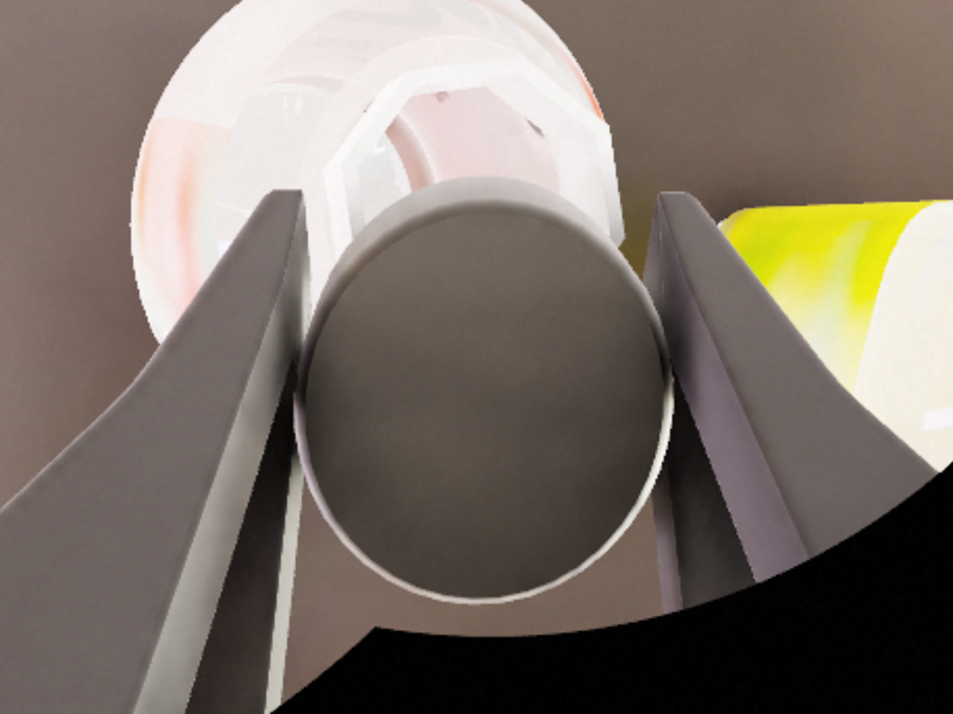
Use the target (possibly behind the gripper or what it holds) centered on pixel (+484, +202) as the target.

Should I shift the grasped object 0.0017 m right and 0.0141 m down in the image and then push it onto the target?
Not yet. That move goes the wrong way. Swing the grasped object's rear end 11 deg right and 8 deg up in the image, pivoting on its leading end. Shift the grasped object 0.0017 m right and 0.0141 m up in the image. Then guide it straight on.
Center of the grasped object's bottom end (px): (478, 362)
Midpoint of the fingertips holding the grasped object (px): (479, 238)
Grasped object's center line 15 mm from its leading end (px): (484, 408)
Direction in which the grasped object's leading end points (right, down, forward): [-0.04, -0.13, 0.99]
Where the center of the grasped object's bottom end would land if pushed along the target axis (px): (465, 357)
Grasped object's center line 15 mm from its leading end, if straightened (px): (522, 380)
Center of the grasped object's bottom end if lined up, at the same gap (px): (498, 201)
